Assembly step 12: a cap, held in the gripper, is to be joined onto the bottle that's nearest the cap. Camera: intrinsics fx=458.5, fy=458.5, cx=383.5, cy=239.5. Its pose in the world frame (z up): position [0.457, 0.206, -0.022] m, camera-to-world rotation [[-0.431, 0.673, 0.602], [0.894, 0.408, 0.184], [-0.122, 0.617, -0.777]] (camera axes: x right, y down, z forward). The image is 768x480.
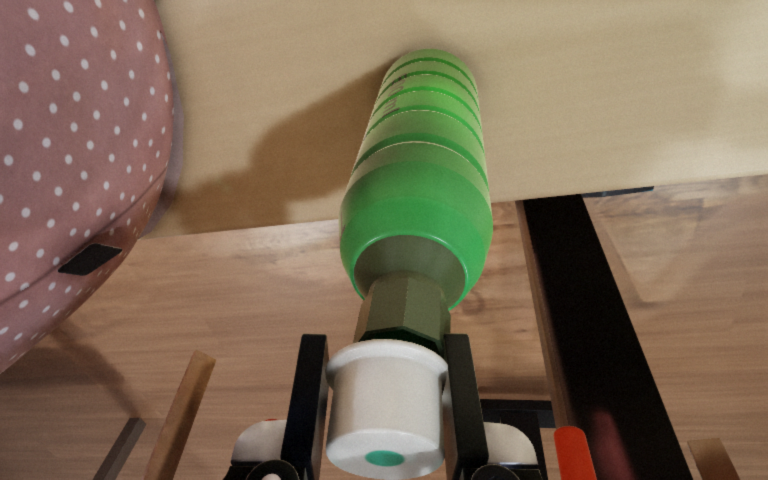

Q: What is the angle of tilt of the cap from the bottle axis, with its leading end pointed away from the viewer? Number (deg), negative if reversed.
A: -5
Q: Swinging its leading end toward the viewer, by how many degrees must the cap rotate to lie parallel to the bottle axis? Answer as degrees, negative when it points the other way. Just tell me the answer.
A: -5
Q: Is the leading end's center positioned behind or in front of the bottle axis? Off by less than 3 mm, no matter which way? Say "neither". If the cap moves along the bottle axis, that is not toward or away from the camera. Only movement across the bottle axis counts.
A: neither
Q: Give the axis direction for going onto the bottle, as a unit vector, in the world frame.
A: [0.00, 0.00, -1.00]
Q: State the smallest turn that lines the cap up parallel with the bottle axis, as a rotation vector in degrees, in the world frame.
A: [6, -3, 0]
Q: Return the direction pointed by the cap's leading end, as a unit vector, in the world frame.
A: [-0.05, -0.10, -0.99]
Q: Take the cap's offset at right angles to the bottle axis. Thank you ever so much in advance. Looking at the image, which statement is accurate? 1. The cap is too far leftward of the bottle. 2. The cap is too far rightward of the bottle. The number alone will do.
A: 1
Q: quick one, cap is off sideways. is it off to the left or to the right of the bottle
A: to the left
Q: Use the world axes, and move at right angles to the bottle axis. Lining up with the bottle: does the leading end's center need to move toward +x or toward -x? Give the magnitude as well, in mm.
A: 2 mm -x
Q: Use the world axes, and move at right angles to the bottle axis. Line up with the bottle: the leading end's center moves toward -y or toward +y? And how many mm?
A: 2 mm +y
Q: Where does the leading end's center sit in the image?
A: (388, 374)
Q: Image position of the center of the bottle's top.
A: (400, 358)
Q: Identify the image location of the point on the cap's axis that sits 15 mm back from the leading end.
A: (385, 425)
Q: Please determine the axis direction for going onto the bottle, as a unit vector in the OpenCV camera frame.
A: [0.12, -0.62, 0.78]
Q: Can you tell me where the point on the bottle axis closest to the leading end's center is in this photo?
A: (398, 374)
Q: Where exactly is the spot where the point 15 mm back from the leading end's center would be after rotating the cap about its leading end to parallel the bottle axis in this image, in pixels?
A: (381, 422)
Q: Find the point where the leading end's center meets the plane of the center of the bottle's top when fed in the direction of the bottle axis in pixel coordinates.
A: (390, 358)
